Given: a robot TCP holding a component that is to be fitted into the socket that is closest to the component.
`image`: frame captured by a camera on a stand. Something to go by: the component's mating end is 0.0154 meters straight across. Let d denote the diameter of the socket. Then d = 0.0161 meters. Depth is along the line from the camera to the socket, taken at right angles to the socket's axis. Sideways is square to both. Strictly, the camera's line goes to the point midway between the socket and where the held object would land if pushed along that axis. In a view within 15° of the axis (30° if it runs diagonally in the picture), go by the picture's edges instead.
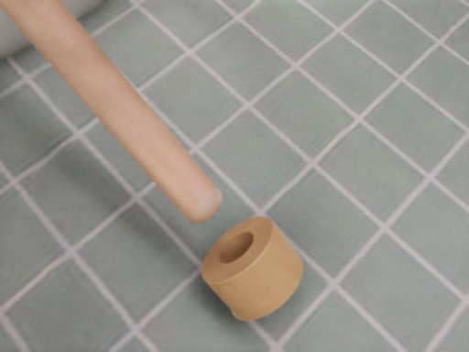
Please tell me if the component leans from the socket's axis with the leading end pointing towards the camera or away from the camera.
towards

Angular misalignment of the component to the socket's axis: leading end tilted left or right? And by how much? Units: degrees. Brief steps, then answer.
Leading end at (210, 212)
50 mm back along its center line: (112, 99)
If it were straight, that would be at (113, 97)
The difference has a component of 2.1 px left
At about 3.17 px/mm, that's 2.1 / 3.17 = 0.7 mm
Its tail end leans asin(0.7 / 50) = 1° that way, so its leading end points right
Final answer: right, 1°

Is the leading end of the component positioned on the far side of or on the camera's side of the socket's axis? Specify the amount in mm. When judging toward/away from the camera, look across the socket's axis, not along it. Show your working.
Leading end at (210, 212), socket at (236, 247)
Gap along the axis ≈ 19.8 mm
Pushed straight in, it lands at (242, 251)
Its miss has a component of 7.1 px towards the camera
Scale that way ≈ 1.24 px/mm
Offset = 7.1 / 1.24 = 5.7 mm
Final answer: camera's side, 5.7 mm
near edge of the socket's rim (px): (242, 255)
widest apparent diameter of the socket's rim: 42 px
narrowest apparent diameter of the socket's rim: 19 px
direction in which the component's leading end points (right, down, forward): [0.62, 0.75, 0.22]
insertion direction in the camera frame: [0.58, 0.75, 0.32]
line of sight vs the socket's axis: 63°
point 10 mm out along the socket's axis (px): (220, 228)
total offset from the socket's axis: 5.8 mm
